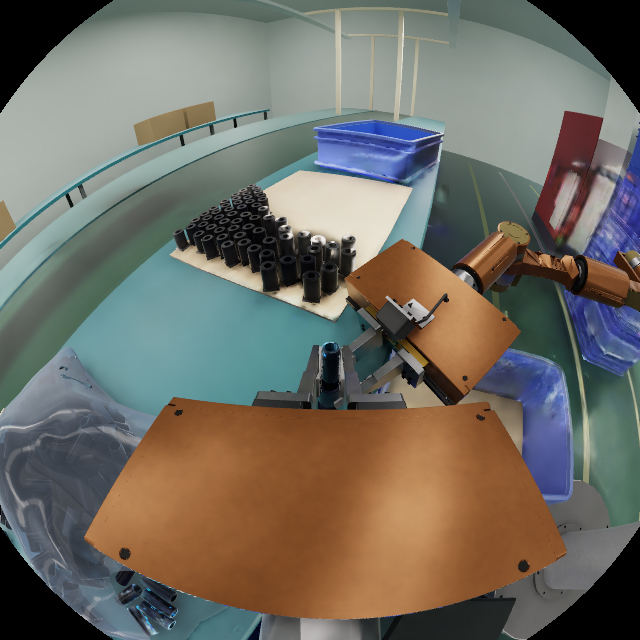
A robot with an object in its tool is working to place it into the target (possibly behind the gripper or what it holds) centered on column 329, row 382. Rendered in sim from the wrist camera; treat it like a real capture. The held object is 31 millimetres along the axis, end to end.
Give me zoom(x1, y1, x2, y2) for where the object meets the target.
zoom(270, 330, 370, 430)
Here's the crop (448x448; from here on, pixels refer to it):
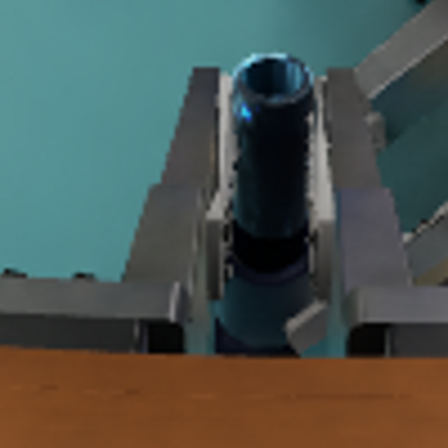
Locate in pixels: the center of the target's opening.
(268, 237)
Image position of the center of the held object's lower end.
(271, 213)
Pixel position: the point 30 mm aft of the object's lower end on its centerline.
(272, 82)
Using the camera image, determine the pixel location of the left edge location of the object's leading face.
(234, 212)
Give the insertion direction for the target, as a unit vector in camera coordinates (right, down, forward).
[0.02, 0.65, 0.76]
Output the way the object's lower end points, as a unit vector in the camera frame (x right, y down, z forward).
[0.02, 0.82, 0.57]
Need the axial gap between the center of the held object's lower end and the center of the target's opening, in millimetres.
8.8 mm
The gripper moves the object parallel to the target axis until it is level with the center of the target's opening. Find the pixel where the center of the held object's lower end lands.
(270, 236)
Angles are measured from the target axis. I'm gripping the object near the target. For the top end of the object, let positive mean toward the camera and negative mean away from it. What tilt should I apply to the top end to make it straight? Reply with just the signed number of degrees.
14.3
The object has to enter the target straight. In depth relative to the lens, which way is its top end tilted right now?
Away from the lens
